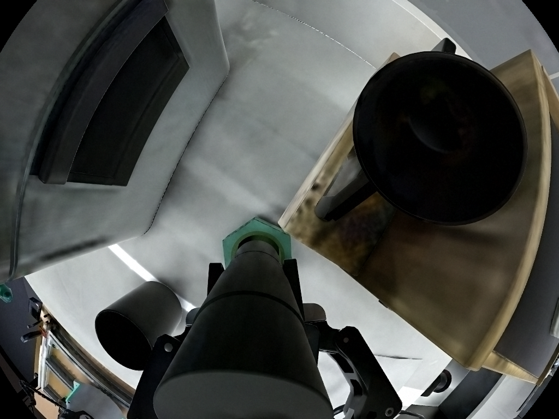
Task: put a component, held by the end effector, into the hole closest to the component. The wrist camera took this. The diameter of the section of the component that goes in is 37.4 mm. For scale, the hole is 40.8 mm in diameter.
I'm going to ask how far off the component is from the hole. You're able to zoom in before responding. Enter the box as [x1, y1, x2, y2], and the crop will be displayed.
[180, 180, 380, 380]
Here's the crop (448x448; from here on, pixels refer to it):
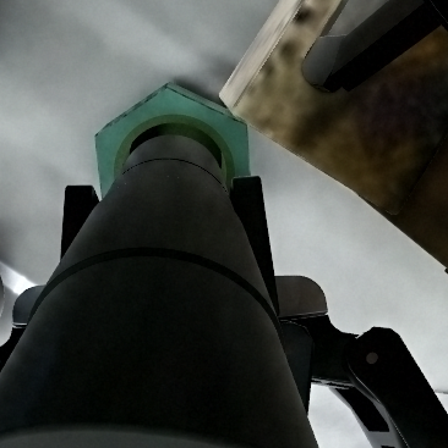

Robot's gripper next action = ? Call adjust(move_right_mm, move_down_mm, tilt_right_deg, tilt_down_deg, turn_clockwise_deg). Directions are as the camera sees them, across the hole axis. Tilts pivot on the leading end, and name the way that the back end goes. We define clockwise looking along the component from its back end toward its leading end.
adjust(0.7, -0.9, 0, 2, 0)

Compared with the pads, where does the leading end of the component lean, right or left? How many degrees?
Right, 1°
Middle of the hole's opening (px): (174, 174)
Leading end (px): (171, 184)
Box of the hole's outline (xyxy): [122, 122, 226, 222]
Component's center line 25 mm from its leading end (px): (169, 203)
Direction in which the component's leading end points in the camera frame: [-0.08, 0.00, 1.00]
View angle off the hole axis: 14°
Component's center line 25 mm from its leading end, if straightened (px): (169, 205)
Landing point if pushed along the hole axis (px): (172, 176)
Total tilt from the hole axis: 2°
